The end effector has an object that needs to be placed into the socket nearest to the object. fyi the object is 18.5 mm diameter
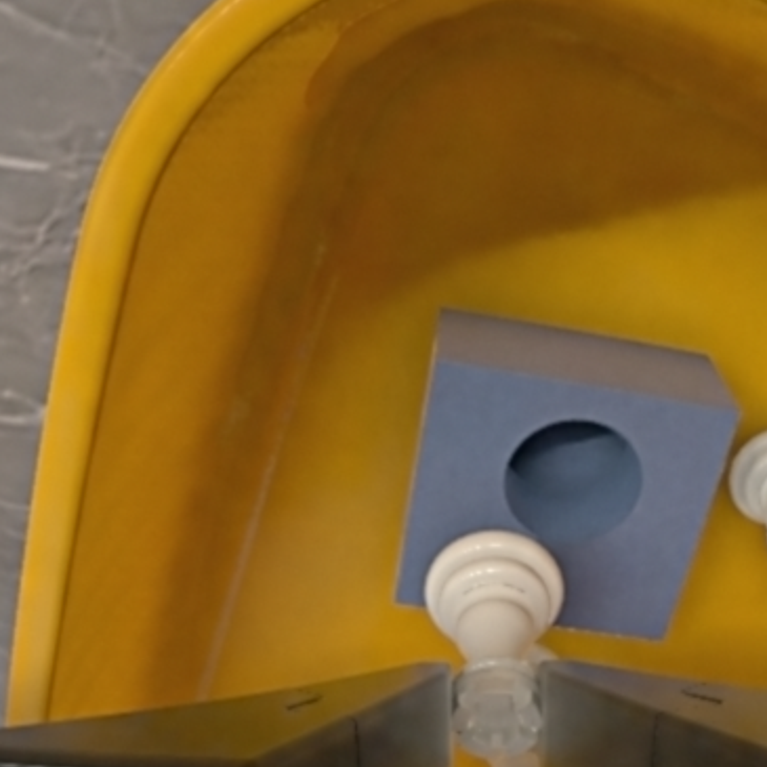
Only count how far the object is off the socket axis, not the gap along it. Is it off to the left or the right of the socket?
left
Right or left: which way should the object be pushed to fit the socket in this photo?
It should be pushed to the right.
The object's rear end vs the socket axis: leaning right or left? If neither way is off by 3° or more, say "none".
none
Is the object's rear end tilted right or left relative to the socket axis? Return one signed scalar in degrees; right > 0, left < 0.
0
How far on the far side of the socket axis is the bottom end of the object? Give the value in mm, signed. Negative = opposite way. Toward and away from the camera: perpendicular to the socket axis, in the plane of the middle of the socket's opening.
4.1
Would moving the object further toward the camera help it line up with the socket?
Yes
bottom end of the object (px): [494, 585]
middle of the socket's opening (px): [573, 482]
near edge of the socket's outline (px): [567, 419]
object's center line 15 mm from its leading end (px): [495, 654]
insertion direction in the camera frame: [0.04, -0.49, 0.87]
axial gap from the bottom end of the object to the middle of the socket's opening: 18.8 mm
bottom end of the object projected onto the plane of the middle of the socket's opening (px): [491, 515]
